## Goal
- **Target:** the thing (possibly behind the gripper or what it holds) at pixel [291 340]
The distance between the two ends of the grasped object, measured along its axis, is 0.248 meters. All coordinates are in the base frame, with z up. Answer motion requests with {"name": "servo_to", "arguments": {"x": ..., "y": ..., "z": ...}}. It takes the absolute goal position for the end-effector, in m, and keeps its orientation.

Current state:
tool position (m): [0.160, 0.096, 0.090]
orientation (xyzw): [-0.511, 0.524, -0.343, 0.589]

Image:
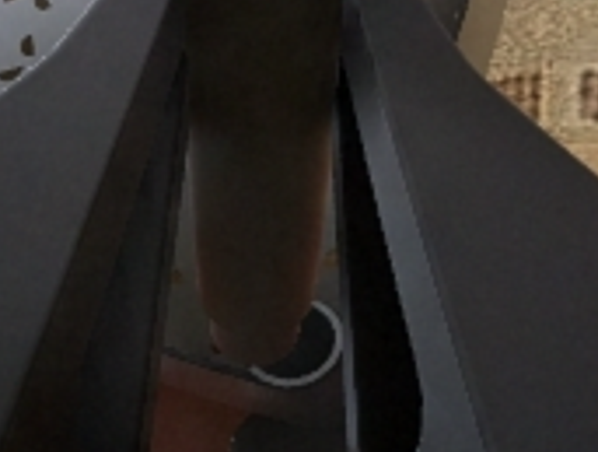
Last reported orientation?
[-0.511, 0.524, -0.343, 0.589]

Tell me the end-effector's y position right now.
0.096 m
